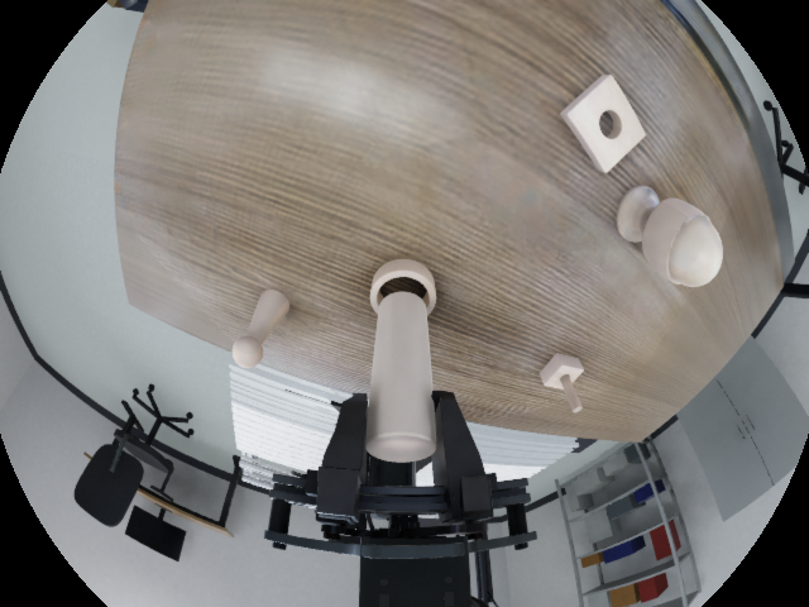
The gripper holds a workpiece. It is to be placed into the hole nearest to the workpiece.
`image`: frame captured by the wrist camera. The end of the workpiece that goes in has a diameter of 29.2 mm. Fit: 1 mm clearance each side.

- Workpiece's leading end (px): (402, 310)
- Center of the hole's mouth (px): (403, 299)
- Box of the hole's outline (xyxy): [377, 277, 429, 319]
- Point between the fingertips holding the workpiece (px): (401, 406)
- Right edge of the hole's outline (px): (429, 300)
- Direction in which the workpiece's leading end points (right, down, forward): [0.00, -0.62, 0.79]
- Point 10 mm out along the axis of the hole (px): (402, 309)
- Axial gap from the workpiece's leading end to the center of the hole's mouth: 3.7 mm
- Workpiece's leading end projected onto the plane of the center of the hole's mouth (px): (402, 307)
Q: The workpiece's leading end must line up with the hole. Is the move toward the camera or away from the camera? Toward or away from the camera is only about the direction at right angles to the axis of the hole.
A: Toward
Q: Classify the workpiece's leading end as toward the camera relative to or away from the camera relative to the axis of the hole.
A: Away
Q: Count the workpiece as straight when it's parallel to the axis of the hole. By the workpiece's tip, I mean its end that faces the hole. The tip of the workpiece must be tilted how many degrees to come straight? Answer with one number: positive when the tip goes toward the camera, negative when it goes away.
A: -2°
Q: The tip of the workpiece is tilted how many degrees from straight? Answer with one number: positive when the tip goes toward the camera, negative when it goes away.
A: +2°
